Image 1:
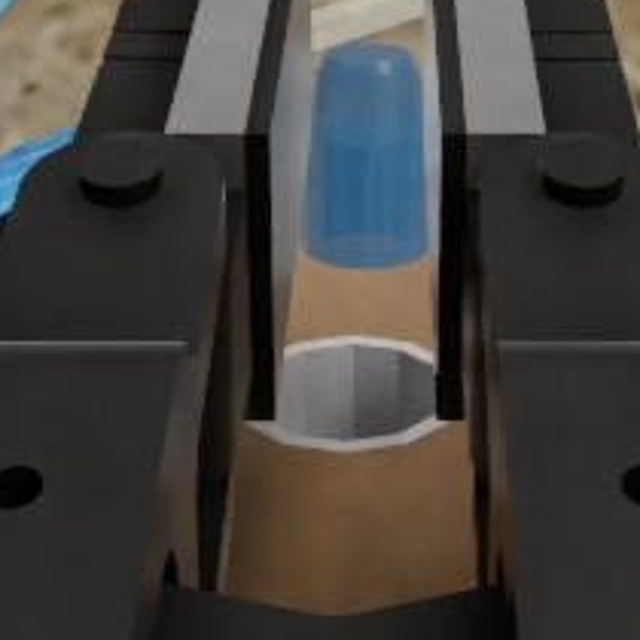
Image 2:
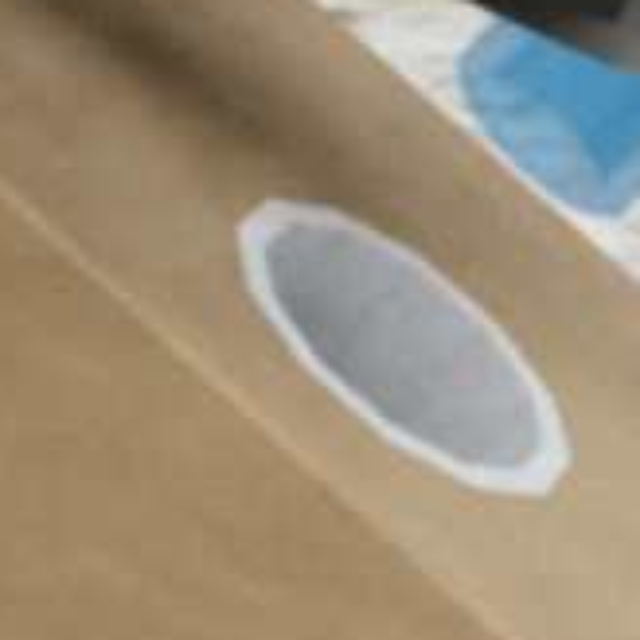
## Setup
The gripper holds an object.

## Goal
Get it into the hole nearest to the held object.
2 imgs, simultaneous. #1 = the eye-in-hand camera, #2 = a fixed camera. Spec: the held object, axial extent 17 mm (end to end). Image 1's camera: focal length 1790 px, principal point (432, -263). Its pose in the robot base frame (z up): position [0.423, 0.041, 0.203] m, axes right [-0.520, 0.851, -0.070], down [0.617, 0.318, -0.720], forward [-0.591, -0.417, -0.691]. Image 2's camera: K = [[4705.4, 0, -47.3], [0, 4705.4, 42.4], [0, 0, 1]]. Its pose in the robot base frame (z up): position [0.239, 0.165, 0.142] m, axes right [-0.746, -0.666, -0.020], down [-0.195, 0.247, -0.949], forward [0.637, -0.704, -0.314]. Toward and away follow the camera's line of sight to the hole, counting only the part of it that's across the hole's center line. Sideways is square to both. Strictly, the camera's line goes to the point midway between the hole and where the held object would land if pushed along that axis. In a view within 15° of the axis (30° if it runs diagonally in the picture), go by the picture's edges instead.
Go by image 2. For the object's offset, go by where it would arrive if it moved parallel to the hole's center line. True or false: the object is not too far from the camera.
True
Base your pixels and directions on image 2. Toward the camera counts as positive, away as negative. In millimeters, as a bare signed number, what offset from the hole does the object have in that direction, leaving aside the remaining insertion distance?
2.0
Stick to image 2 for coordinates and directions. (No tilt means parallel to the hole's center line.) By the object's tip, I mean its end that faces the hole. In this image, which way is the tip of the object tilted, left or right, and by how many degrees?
Left, 4 degrees
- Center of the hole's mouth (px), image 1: (349, 390)
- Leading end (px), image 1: (366, 248)
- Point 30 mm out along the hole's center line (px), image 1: (346, 59)
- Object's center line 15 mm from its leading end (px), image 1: (368, 75)
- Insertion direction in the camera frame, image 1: [0.00, 0.99, 0.13]
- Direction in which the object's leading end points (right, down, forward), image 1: [-0.01, 1.00, 0.05]
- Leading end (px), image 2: (539, 136)
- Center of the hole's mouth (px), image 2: (404, 344)
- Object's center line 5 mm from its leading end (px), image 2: (608, 67)
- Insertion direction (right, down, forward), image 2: [-0.56, 0.72, 0.41]
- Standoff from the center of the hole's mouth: 13.9 mm
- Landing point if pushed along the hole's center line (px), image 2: (369, 335)
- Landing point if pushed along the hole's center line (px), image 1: (367, 401)
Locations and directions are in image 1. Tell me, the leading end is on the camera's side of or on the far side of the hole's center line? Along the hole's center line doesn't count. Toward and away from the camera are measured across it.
Camera's side
